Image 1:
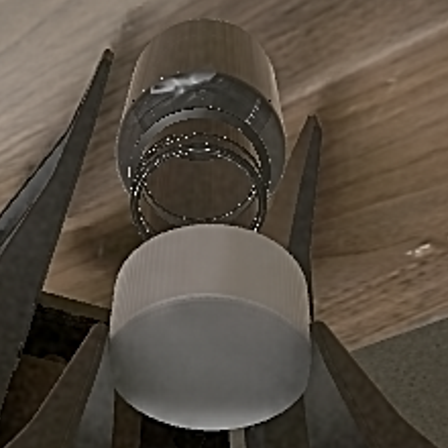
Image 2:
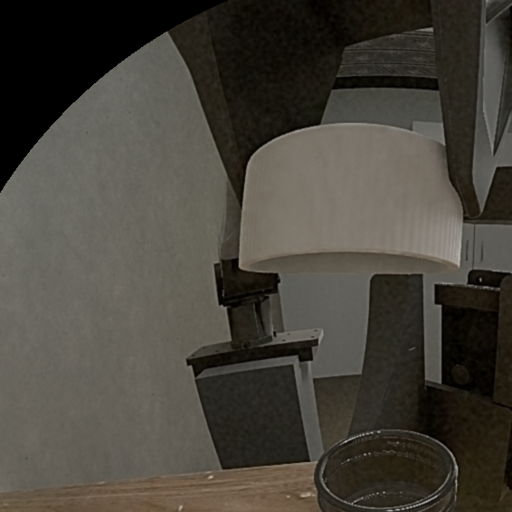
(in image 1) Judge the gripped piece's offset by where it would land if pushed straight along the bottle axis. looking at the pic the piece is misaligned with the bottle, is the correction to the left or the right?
to the left

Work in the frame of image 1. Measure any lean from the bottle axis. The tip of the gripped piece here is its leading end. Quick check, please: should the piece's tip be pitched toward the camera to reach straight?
No

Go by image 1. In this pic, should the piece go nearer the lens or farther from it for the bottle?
Farther

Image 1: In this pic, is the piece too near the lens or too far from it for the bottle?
Too near
